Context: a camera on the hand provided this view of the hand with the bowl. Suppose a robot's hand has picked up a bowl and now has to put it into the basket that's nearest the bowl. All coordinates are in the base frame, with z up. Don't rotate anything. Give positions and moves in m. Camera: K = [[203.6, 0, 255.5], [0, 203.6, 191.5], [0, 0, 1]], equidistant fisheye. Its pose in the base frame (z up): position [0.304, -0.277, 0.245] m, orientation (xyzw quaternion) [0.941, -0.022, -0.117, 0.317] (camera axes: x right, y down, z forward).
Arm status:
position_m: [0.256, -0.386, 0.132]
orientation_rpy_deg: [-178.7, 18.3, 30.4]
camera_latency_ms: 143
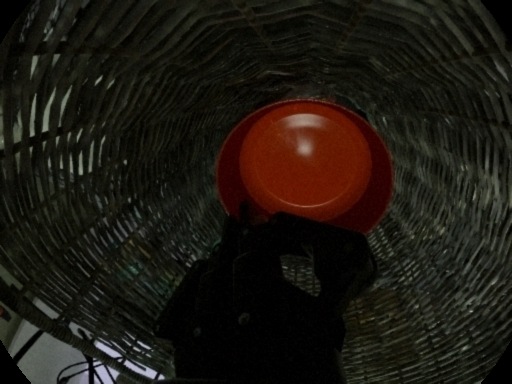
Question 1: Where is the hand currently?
[0.256, -0.386, 0.132]
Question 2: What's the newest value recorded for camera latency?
143 ms
